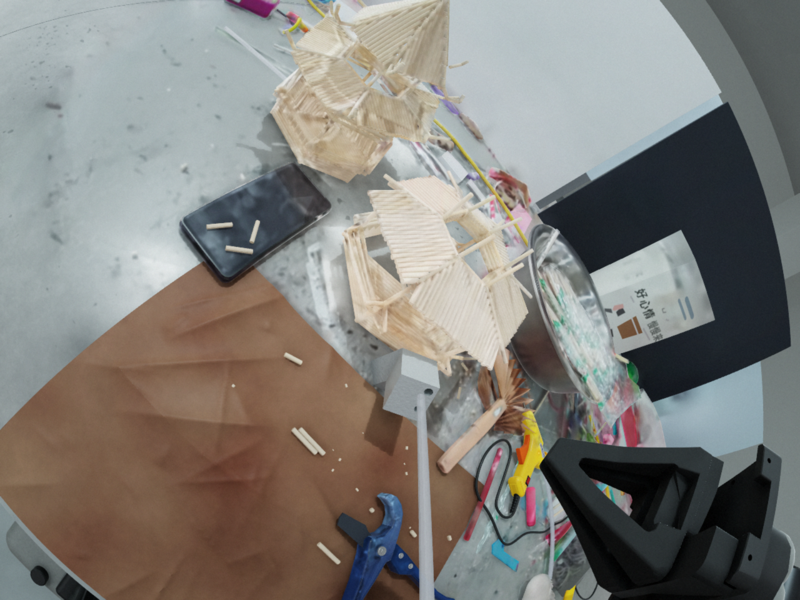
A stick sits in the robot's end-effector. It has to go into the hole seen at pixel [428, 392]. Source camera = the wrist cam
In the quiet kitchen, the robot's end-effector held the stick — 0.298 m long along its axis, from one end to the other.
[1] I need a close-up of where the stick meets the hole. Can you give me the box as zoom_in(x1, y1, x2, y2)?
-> zoom_in(370, 360, 470, 460)
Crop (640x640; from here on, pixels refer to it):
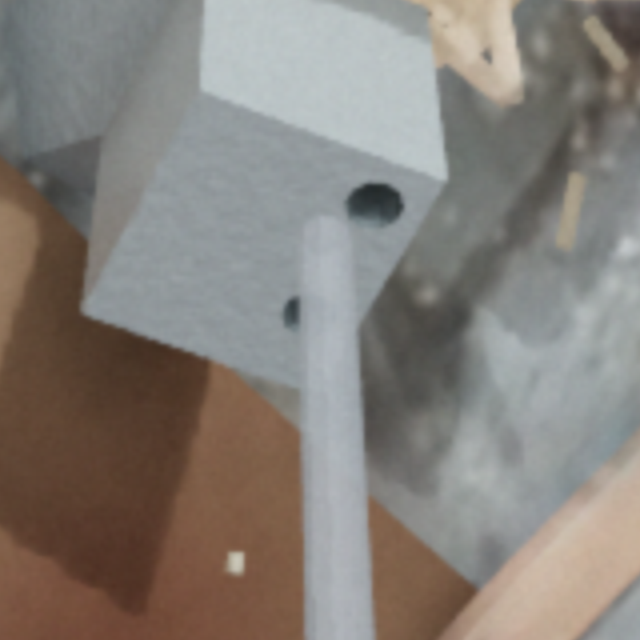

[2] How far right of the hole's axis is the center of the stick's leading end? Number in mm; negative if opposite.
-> -6.7

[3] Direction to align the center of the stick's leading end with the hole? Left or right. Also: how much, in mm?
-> right, 6.7 mm
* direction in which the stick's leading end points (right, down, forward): [0.03, -0.35, 0.94]

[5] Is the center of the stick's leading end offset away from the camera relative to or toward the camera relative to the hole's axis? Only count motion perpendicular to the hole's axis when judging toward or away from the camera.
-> toward

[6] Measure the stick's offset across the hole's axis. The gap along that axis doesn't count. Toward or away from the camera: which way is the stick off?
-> Toward the camera
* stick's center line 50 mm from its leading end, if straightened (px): (331, 497)
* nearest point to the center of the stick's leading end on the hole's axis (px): (377, 255)
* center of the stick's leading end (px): (324, 236)
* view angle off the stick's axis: 37°
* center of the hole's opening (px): (374, 205)
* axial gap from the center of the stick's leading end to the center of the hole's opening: 11.2 mm
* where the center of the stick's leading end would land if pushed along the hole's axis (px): (323, 187)
